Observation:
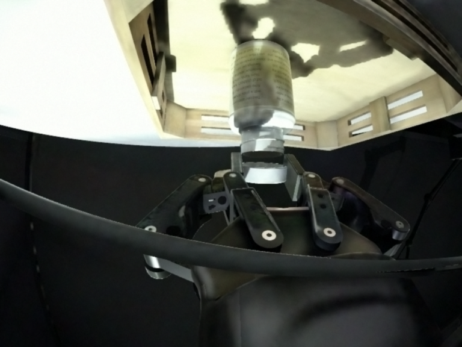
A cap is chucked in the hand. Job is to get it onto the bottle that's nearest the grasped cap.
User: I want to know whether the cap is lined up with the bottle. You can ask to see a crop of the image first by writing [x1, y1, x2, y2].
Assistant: [210, 110, 310, 210]
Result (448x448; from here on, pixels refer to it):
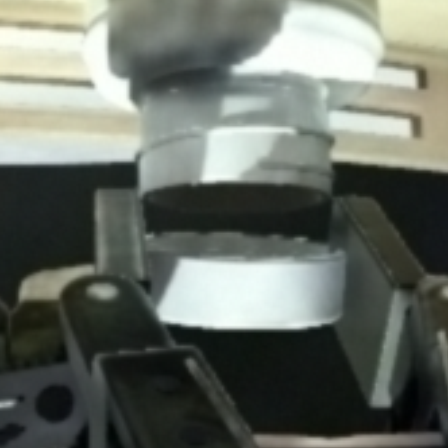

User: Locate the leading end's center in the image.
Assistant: [236, 244]

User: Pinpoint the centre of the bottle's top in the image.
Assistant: [235, 198]

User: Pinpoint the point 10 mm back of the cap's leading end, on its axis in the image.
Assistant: [234, 300]

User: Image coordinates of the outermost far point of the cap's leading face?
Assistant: [237, 233]

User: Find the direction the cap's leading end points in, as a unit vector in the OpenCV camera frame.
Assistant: [0.02, -0.99, -0.16]

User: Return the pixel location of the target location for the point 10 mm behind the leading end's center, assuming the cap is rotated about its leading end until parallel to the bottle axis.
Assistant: [236, 300]

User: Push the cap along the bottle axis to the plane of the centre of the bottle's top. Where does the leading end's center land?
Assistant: [236, 197]

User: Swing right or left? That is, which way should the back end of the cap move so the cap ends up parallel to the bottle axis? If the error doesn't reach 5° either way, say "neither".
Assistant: neither

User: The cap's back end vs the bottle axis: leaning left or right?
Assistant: Left

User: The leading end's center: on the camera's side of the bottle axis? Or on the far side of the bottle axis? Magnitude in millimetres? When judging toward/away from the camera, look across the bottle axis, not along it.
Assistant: Can't tell exactly from this view: probably between 9.0 mm to the camera's side and 3.0 mm to the far side. I'd look again from closer, or from another side.

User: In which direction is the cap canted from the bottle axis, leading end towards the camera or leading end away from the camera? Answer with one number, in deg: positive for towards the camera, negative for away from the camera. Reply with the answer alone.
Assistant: 14
